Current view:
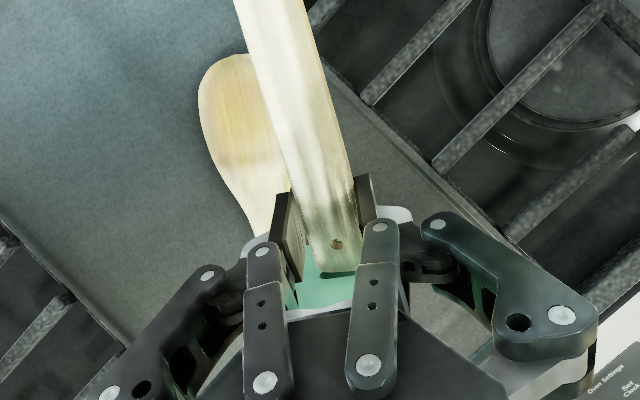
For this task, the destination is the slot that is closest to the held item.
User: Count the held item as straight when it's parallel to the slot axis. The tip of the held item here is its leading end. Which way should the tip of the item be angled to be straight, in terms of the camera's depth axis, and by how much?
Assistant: Toward the camera, 14°
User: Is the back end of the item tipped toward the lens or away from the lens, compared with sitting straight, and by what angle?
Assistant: Toward the lens, 14°
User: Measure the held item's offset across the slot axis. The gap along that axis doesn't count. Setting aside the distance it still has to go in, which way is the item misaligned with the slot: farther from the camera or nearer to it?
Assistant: Farther
